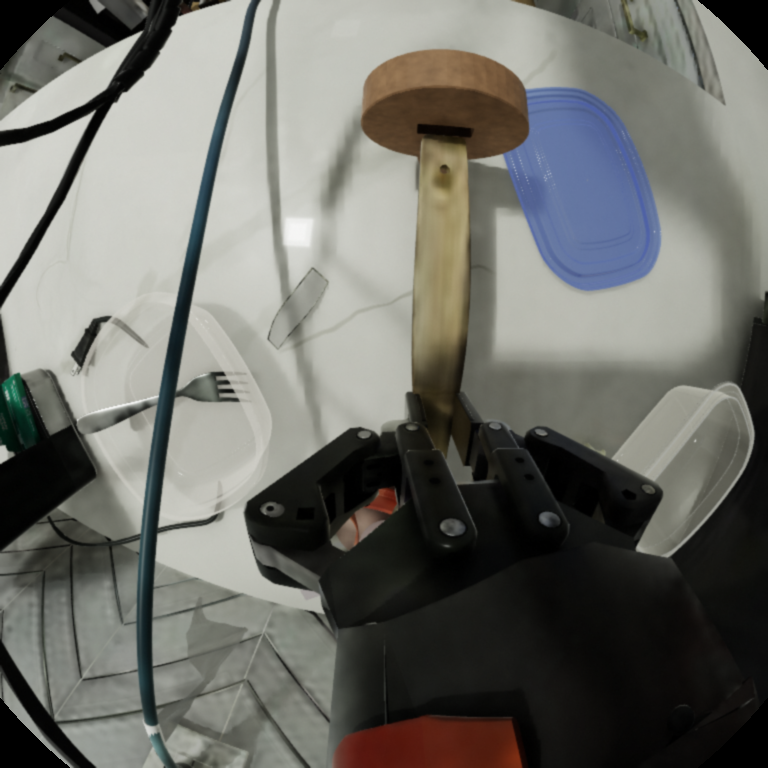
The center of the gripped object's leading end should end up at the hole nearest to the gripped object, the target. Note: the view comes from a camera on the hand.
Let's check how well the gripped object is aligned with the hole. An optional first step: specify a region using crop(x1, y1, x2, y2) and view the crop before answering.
crop(330, 90, 560, 320)
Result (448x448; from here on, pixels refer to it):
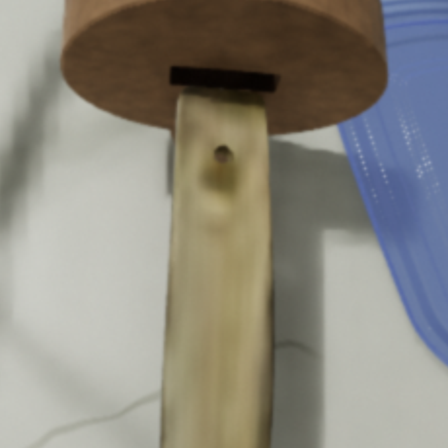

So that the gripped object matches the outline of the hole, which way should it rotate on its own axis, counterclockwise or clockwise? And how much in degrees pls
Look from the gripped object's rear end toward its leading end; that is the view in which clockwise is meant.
counterclockwise, 5.2 degrees

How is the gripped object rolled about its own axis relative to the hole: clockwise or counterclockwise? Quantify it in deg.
clockwise, 5.2 degrees

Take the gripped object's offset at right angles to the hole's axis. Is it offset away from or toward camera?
Away

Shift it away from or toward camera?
Toward

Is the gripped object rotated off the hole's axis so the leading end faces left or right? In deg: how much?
right, 1.3 degrees
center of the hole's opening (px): (224, 79)
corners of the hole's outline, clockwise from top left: (169, 66), (281, 75), (274, 93), (169, 84)
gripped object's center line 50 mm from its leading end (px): (213, 273)
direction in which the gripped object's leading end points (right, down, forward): [0.06, -0.97, -0.25]
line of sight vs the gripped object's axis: 62.8 degrees
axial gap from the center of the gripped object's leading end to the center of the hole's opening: 2.1 mm
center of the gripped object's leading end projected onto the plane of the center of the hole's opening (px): (221, 85)
